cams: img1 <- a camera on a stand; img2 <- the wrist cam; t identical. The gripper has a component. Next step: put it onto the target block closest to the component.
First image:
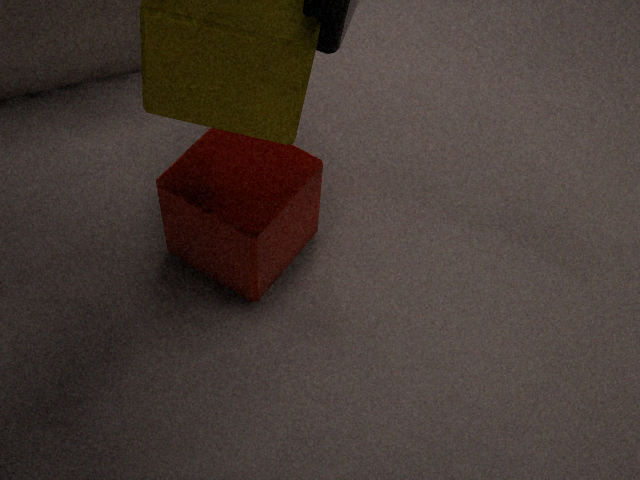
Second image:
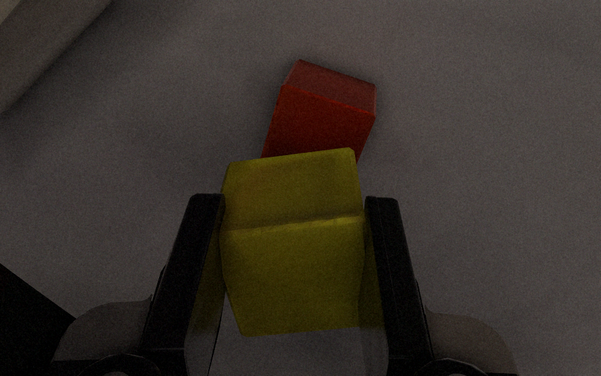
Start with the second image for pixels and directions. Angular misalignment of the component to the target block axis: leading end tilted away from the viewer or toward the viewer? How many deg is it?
toward, 1.2 degrees

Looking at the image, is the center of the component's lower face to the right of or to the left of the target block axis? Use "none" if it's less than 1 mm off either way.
none

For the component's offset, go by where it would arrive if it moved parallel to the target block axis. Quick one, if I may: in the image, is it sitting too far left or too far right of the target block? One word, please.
right

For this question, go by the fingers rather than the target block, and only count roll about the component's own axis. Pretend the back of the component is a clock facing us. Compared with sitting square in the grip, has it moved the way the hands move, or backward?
It has moved backward, 10.6°.

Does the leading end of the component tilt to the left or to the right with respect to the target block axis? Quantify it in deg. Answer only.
left, 8.4 degrees

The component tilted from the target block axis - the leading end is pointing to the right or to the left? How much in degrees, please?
left, 8.4 degrees

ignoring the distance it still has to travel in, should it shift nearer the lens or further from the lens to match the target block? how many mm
nearer the lens, 2.1 mm

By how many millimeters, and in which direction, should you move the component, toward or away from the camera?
2.1 mm toward the camera

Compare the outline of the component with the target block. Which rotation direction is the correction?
Clockwise

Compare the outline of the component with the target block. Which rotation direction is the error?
Counterclockwise
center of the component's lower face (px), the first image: (233, 74)
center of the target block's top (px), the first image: (240, 170)
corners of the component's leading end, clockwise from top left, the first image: (177, 7), (316, 39), (293, 148), (140, 113)
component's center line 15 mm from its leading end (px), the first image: (239, 21)
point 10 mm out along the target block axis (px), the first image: (239, 141)
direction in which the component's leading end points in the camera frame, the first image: [-0.16, 0.50, 0.85]
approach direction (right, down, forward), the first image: [-0.05, 0.59, 0.81]
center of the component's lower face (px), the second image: (299, 204)
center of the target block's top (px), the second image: (314, 142)
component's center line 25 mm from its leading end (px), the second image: (297, 274)
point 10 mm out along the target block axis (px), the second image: (310, 157)
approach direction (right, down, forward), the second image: [0.15, -0.50, 0.85]
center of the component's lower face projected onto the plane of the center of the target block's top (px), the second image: (314, 149)
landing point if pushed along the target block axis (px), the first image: (237, 176)

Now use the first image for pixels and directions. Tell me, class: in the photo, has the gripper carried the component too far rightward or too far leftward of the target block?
It has carried it too far leftward.

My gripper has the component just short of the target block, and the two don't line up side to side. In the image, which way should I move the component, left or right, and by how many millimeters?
Right, 0.7 mm
